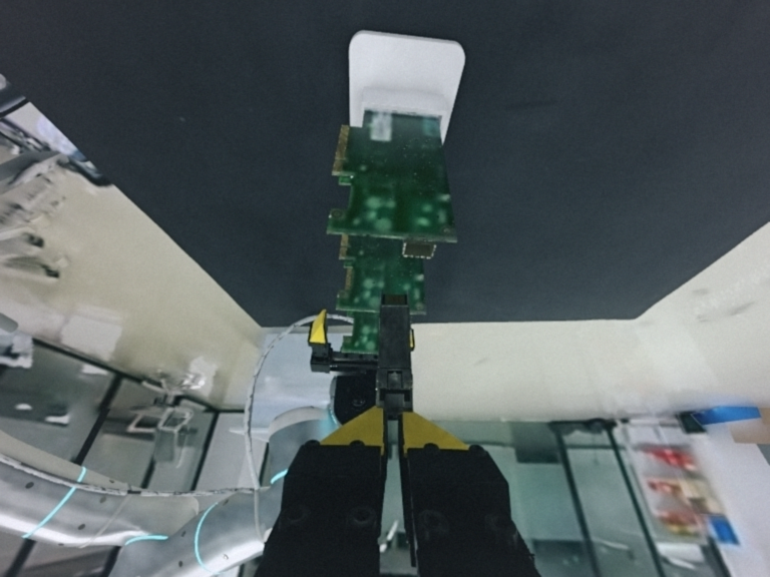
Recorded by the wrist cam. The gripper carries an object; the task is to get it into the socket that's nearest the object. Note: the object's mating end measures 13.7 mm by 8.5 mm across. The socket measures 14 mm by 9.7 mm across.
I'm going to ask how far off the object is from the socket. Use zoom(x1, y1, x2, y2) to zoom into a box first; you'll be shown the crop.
zoom(290, 220, 530, 460)
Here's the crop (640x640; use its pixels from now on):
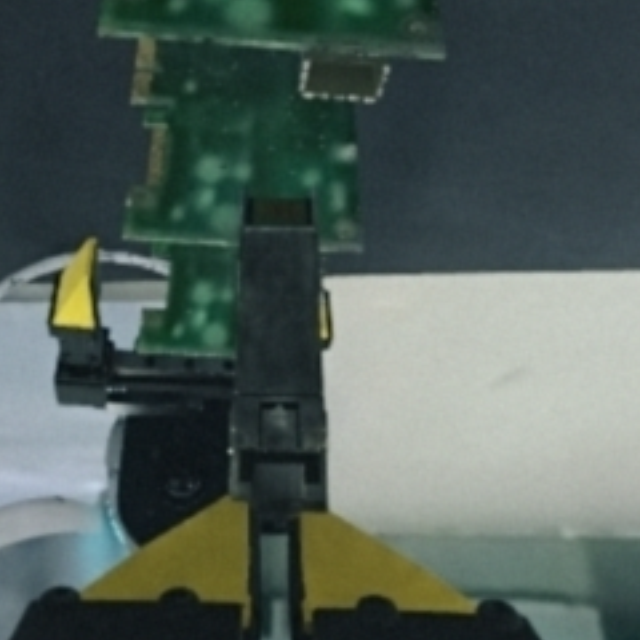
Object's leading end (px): (279, 193)
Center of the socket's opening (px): (343, 79)
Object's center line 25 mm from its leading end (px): (279, 317)
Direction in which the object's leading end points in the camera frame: [0.02, -0.79, 0.61]
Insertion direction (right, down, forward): [0.03, -0.83, 0.55]
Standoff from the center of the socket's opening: 0.020 m
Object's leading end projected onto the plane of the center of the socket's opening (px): (280, 108)
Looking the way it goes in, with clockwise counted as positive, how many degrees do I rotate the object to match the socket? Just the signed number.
+7
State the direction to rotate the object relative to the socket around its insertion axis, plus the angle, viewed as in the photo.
clockwise, 7°
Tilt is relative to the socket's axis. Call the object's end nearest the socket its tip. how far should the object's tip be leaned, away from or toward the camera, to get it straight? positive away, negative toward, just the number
-4°
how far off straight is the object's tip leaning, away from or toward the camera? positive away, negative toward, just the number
+4°
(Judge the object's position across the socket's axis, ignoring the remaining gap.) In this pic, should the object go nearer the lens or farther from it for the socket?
Nearer
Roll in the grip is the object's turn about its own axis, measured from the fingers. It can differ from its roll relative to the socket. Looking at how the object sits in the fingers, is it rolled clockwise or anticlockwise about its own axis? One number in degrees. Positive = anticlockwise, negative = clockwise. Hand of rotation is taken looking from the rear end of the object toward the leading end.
3
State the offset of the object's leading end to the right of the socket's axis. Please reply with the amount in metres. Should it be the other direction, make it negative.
-0.012
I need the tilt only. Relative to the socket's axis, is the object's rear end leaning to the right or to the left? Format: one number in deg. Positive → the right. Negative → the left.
1
